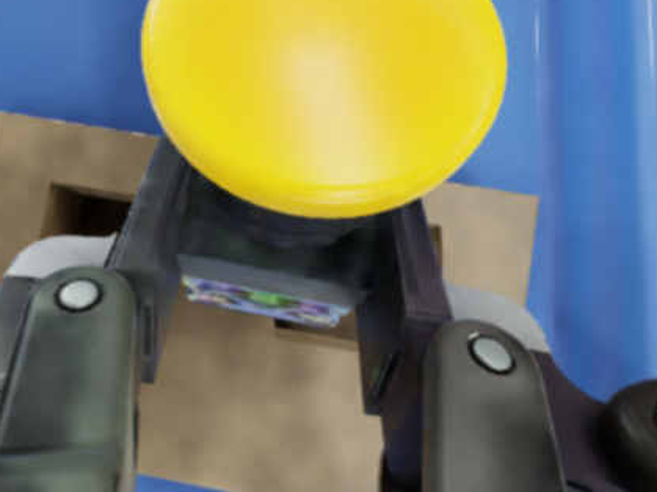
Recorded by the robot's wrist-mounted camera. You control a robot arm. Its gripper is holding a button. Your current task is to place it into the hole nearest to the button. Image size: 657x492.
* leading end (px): [270, 256]
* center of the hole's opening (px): [358, 281]
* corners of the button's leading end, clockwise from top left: [208, 187], [353, 214], [337, 331], [182, 300]
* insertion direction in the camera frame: [0.05, 0.09, 0.99]
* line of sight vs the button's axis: 18 degrees
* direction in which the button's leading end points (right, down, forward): [-0.03, 0.36, 0.93]
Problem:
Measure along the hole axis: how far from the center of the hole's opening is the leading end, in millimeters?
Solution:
Unclear from nearly end-on: about 8 to 23 mm. A side view would help.
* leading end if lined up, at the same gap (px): [365, 282]
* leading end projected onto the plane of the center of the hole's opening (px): [270, 257]
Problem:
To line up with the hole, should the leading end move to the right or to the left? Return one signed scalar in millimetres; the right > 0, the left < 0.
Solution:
21.4
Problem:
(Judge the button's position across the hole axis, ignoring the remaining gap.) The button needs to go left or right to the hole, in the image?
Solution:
Right
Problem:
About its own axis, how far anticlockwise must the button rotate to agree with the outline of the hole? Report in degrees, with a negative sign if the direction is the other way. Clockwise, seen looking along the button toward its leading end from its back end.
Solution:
1
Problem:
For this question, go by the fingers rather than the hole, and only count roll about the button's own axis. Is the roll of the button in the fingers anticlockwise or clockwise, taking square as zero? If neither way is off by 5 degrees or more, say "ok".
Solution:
ok
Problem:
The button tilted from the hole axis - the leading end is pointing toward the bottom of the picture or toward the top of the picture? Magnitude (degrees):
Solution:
down, 16 degrees
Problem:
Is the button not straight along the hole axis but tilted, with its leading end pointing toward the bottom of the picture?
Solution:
yes
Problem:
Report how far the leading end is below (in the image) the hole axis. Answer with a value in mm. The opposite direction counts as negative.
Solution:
-6.0
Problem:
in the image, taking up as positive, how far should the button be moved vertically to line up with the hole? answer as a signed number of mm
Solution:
-6.0 mm
